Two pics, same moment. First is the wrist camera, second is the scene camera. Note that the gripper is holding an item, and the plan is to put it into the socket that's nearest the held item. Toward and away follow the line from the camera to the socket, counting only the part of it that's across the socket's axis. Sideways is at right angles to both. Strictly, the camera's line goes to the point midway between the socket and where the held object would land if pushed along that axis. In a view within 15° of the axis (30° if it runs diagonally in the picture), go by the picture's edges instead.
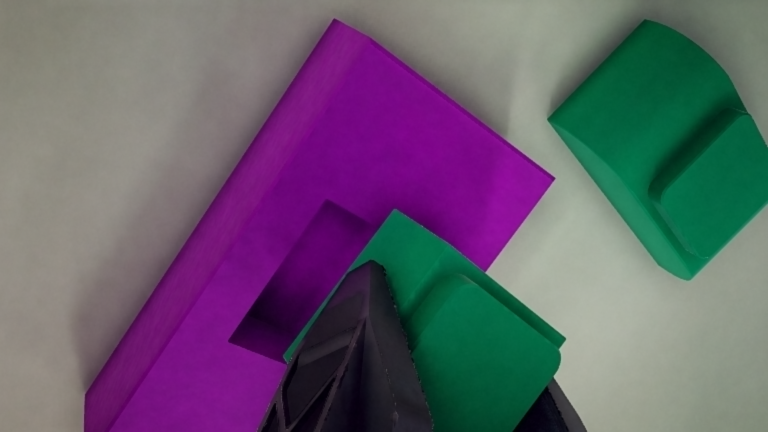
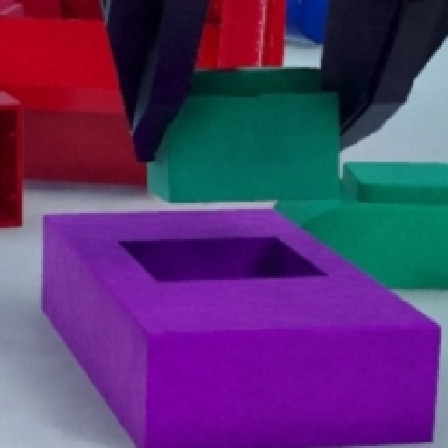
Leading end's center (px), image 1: (400, 323)
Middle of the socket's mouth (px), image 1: (344, 304)
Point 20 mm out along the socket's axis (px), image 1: (382, 366)
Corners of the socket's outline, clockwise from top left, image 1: (326, 198), (452, 269), (360, 393), (227, 341)
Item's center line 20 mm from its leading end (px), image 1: (457, 379)
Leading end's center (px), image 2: (239, 194)
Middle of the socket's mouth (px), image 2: (219, 258)
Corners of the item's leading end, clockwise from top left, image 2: (147, 191), (303, 186), (339, 198), (169, 204)
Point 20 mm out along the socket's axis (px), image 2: (223, 151)
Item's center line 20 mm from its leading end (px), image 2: (238, 87)
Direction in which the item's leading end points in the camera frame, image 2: [0.03, 0.99, 0.14]
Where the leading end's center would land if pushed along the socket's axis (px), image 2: (237, 251)
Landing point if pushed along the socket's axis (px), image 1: (379, 293)

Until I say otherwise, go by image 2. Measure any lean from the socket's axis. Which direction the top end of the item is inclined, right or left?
It is inclined to the left.

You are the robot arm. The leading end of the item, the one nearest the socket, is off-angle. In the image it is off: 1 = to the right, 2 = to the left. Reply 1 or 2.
1

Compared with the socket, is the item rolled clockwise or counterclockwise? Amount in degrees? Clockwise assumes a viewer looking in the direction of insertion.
Clockwise, 6.5°

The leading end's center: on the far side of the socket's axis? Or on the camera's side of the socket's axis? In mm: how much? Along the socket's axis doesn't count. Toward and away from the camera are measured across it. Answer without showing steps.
Far side, 6.2 mm

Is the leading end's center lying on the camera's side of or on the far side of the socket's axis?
Far side

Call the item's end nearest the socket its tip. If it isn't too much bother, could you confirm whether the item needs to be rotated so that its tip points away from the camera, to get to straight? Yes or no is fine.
Yes

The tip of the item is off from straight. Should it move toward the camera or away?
away

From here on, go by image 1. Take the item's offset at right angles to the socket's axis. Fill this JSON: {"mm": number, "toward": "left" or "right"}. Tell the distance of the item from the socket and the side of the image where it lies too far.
{"mm": 6.6, "toward": "right"}
